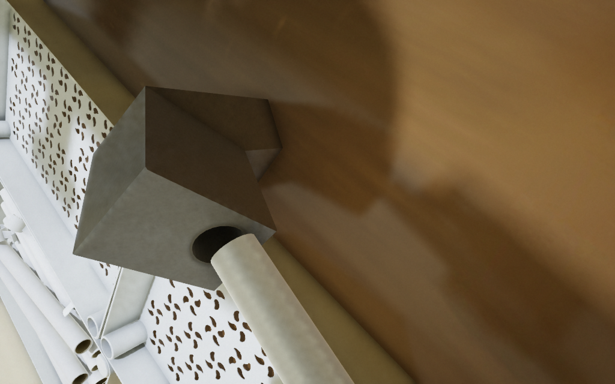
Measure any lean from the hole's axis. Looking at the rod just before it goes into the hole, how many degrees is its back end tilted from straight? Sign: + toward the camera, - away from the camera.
-22°
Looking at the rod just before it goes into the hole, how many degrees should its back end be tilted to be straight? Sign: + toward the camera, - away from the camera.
+22°
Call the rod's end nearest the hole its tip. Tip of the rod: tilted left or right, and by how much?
Left by 17°
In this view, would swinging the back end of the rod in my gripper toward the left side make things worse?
No
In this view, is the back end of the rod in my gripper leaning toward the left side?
No
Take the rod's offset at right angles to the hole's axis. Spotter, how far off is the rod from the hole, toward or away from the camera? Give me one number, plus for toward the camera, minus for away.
+1.7 mm
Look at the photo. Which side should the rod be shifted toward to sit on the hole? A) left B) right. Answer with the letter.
A
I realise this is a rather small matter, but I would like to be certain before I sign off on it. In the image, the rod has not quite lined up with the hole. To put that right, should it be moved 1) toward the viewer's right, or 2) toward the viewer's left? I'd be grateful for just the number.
2
